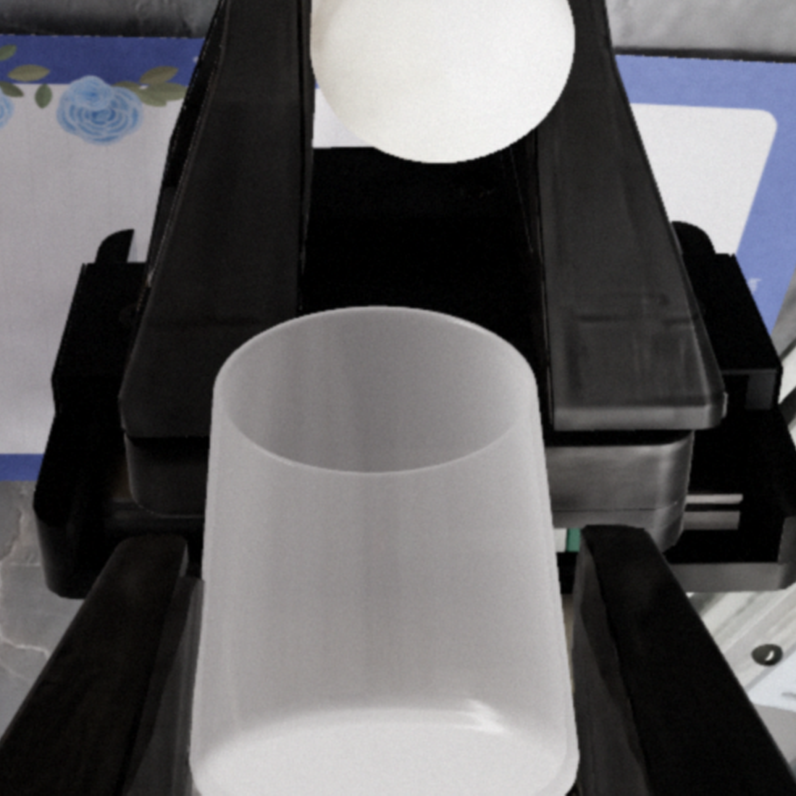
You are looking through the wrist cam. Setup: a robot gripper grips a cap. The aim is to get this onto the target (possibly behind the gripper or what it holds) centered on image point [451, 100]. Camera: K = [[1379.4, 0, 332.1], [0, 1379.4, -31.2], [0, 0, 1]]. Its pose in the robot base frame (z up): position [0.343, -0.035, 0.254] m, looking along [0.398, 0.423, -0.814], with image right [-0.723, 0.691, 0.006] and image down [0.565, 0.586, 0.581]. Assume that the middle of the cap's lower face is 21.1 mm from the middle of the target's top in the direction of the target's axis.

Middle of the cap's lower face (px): (374, 397)
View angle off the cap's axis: 59.7°

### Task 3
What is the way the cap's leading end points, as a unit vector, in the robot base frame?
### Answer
[-0.09, -0.08, -0.99]

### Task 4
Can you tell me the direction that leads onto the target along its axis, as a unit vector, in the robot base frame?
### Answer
[0.00, 0.00, -1.00]

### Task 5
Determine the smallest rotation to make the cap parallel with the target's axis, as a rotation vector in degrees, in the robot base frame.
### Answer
[5, -5, 0]
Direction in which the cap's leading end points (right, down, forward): [0.00, -0.67, 0.74]

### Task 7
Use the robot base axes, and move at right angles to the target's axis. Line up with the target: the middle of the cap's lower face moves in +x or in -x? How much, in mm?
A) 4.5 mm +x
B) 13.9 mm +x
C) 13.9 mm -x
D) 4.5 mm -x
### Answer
C
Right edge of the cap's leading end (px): (536, 390)
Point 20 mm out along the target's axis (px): (472, 276)

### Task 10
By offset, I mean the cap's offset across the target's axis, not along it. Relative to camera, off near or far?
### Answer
Far

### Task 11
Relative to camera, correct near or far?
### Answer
Near

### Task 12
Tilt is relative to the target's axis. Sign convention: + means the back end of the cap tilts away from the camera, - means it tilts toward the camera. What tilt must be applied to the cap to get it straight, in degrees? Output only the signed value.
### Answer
-6.9

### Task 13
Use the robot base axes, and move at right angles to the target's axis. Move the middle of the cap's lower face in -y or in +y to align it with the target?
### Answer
-y
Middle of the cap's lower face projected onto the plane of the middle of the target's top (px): (367, 205)
